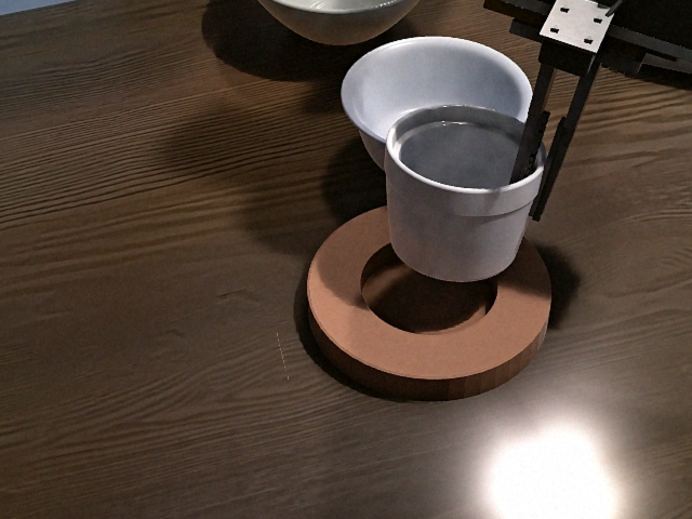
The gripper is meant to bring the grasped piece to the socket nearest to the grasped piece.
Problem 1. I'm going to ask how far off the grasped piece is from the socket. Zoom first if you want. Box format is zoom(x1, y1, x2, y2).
zoom(280, 100, 570, 390)
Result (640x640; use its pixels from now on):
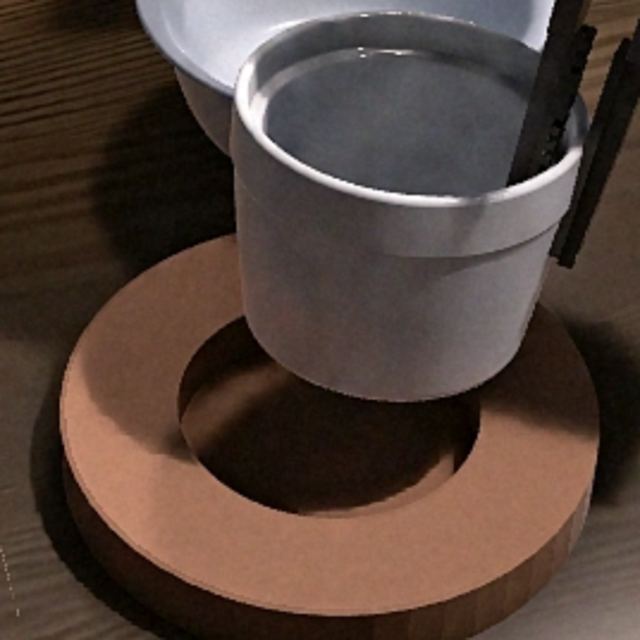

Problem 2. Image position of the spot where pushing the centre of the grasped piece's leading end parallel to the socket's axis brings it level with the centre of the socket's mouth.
(378, 367)

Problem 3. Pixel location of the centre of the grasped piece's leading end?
(382, 318)

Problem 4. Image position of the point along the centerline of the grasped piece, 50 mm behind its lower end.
(404, 155)

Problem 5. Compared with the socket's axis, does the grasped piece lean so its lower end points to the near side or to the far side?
Near side

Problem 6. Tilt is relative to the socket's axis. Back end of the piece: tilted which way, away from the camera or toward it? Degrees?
Away from the camera, 8°

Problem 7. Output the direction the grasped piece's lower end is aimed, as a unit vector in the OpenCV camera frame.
[-0.05, 0.79, 0.62]

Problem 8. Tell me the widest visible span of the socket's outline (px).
304 px

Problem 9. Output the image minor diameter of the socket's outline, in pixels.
219 px

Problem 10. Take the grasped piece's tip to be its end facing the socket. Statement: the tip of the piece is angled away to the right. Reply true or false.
false

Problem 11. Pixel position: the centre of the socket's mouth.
(328, 404)

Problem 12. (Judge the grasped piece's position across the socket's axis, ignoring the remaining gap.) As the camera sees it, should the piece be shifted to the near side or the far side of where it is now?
the near side

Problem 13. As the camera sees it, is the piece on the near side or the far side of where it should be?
the far side

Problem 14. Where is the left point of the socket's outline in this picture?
(178, 393)

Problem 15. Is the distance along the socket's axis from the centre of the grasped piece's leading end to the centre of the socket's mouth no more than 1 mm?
No

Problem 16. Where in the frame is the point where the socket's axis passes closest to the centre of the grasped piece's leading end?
(331, 355)

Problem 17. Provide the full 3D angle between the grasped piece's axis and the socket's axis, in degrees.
8°
